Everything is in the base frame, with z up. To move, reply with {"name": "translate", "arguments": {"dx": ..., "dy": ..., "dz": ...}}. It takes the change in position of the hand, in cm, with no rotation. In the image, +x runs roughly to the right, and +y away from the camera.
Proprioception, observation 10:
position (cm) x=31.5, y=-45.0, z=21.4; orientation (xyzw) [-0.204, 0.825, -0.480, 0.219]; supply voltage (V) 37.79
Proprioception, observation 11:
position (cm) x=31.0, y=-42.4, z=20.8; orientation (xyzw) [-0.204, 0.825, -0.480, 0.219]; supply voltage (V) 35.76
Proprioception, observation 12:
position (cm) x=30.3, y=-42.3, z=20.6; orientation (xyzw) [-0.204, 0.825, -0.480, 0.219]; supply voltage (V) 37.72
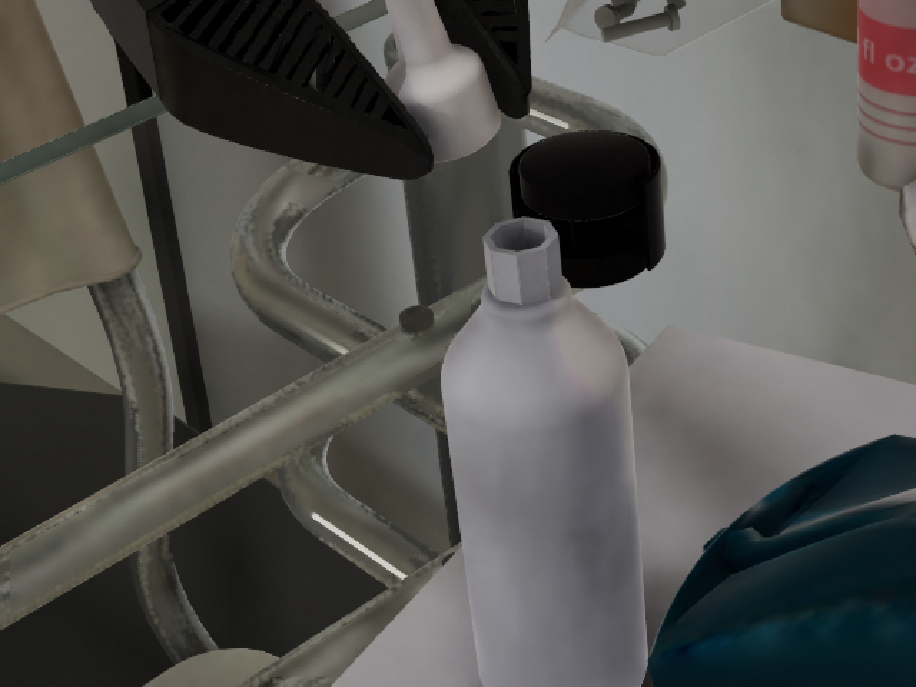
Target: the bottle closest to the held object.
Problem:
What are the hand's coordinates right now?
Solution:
x=30.3, y=-42.3, z=20.6

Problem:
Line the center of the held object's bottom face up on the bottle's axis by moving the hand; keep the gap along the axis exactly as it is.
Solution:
{"name": "translate", "arguments": {"dx": 1.1, "dy": 0.3, "dz": 0.0}}

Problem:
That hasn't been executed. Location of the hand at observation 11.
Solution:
x=31.0, y=-42.4, z=20.8
